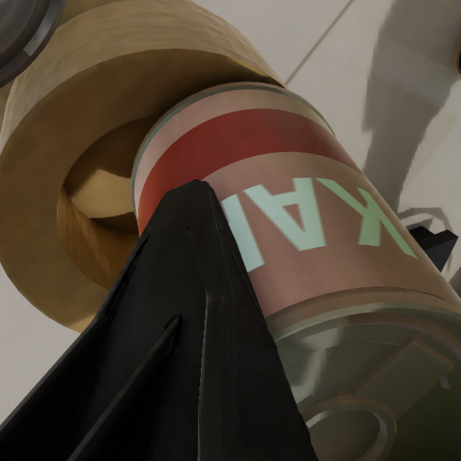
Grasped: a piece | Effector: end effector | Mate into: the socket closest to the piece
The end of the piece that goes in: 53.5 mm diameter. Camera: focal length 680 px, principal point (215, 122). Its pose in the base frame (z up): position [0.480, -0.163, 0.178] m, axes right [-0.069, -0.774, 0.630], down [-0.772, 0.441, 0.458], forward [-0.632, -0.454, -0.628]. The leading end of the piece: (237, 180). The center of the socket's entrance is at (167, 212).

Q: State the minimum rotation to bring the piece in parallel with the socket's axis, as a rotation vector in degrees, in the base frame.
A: [1, 0, 0]
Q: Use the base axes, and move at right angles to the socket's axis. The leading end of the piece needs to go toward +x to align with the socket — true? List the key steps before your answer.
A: Move to the right ≈ -19.4 mm, along [0.16, -0.90, 0.40]
Move away from the viewer ≈ 3.8 mm, along [-0.96, -0.05, 0.28]
x: -19.4 × 0.16 + 3.8 × -0.96 = -6.8 mm
=> No
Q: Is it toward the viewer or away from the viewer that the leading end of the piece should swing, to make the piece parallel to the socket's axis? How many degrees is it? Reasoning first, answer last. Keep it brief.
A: If it were straight, the piece would be seen about 32° from end-on
It's seen about 32° from end-on
Its back end leans 32 - 32 = 0°
=> 0°
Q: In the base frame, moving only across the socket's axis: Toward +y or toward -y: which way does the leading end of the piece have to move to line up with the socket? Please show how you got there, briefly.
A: Move to the right ≈ -19.4 mm, along [0.16, -0.90, 0.40]
Move away from the viewer ≈ 3.8 mm, along [-0.96, -0.05, 0.28]
y: -19.4 × -0.9 + 3.8 × -0.05 = 17.3 mm
=> +y
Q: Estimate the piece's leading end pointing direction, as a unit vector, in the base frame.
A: [-0.24, -0.45, -0.86]
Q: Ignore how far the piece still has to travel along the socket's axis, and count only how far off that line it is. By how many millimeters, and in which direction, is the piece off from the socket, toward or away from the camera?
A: 3.8 mm toward the camera
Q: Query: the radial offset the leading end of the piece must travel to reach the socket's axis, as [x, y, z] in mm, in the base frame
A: [-6.8, 17.3, -6.8]
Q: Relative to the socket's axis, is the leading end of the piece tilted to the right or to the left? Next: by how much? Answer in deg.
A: Right, 1°
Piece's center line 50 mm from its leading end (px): (292, 311)
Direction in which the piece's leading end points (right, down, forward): [-0.18, -0.41, 0.89]
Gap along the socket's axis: 3.1 mm
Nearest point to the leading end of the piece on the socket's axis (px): (169, 218)
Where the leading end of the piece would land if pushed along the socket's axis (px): (234, 174)
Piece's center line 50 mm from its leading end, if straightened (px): (298, 311)
